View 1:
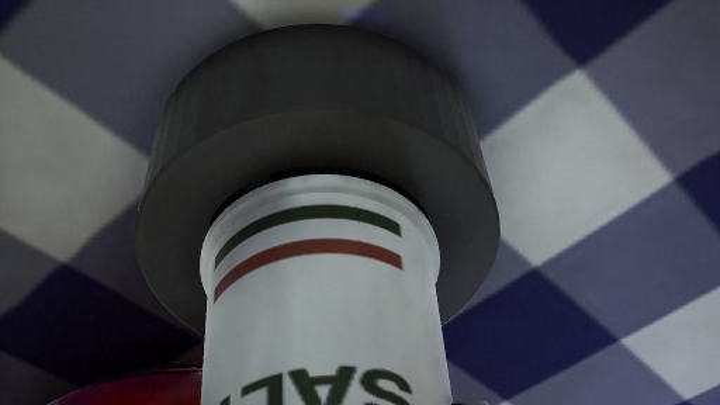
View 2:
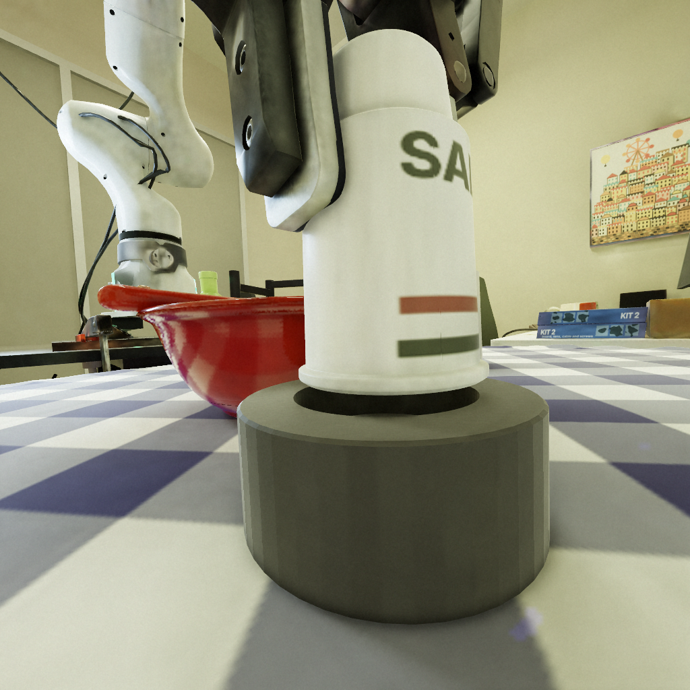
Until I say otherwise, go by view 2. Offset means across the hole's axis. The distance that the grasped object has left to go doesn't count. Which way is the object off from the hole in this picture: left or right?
right

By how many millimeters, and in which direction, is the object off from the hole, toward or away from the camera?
2.0 mm toward the camera

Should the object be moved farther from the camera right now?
Yes

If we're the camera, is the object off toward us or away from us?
toward us
